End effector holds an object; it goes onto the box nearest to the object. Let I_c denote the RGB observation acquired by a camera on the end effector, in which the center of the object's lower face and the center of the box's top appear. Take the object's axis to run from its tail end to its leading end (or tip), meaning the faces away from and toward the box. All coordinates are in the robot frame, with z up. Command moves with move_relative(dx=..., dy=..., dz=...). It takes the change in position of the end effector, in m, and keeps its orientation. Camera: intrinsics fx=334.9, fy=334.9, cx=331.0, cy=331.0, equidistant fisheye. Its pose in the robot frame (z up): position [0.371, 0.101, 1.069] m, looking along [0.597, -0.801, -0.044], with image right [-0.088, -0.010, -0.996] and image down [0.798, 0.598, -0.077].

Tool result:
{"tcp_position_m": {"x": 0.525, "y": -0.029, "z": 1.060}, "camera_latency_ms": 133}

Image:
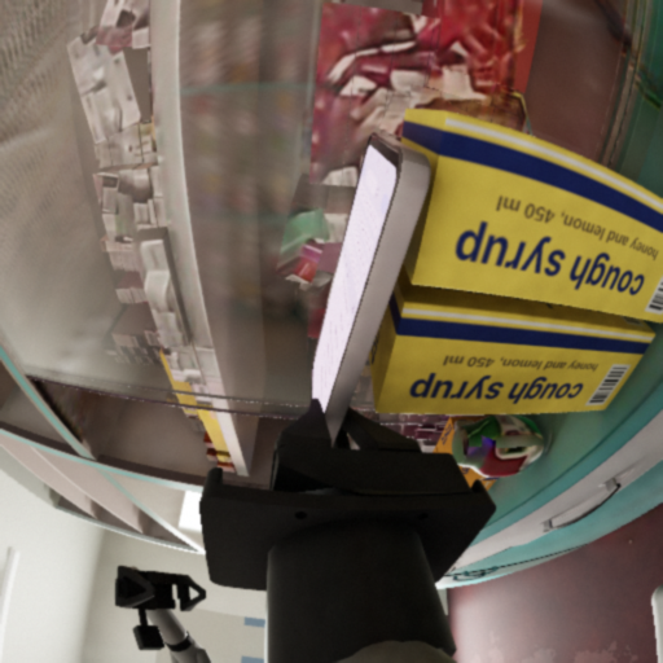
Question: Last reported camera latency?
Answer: 133 ms
